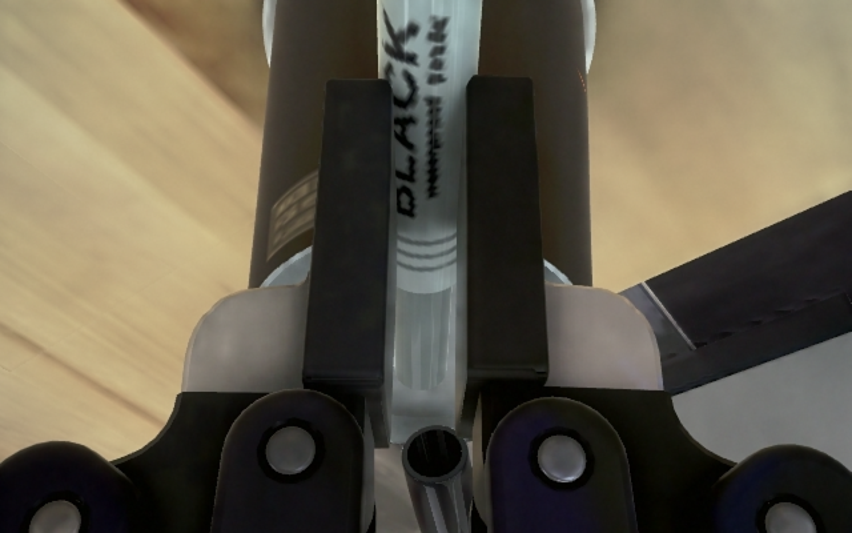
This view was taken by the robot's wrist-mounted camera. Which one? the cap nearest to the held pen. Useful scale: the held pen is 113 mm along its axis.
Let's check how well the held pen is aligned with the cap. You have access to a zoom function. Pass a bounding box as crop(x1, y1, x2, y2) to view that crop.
crop(240, 170, 580, 510)
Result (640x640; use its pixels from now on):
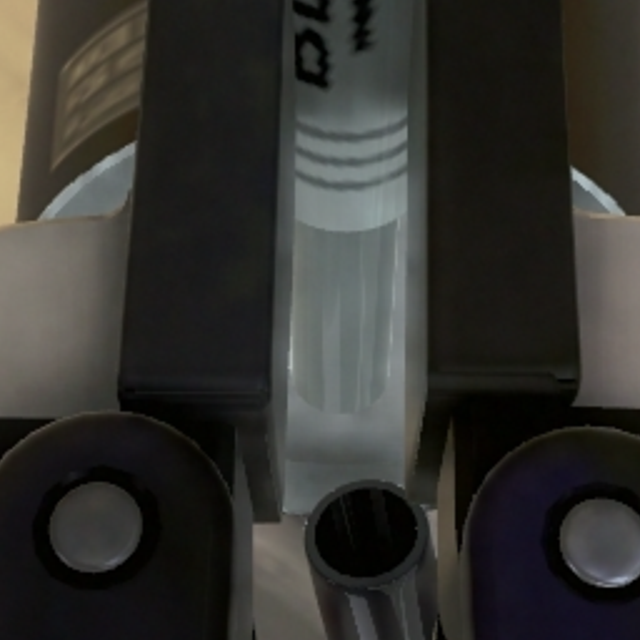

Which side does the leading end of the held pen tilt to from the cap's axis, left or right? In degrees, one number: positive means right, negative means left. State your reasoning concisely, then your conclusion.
Leading end at [339, 372]
30 mm back along its center line: [345, 142]
If it were straight, that would be at [288, 128]
The difference has a component of 52.0 px right
At about 13.03 px/mm, that's 52.0 / 13.03 = 4.0 mm
Its back end leans asin(4.0 / 30) = 8° that way, so its leading end points left
Answer: -8

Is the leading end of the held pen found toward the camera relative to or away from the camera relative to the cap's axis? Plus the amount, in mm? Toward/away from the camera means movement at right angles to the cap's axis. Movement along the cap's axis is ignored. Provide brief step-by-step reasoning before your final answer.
Leading end at [339, 372], cap at [365, 531]
Gap along the axis ≈ 21.7 mm
Pushed straight in, it lands at [368, 506]
Its miss has a component of 23.5 px away from the camera
Scale that way ≈ 8.51 px/mm
Offset = 23.5 / 8.51 = 2.8 mm
Answer: away, 2.8 mm

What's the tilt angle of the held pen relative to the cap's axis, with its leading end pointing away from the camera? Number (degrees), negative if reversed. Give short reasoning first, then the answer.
If it were straight, the held pen would be seen about 39° from end-on
It's seen about 35° from end-on
Its back end leans 39 - 35 = 4° toward the camera, so its leading end points away from the camera
Answer: 4
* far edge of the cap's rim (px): [356, 488]
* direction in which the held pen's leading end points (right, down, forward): [-0.02, 0.68, 0.74]
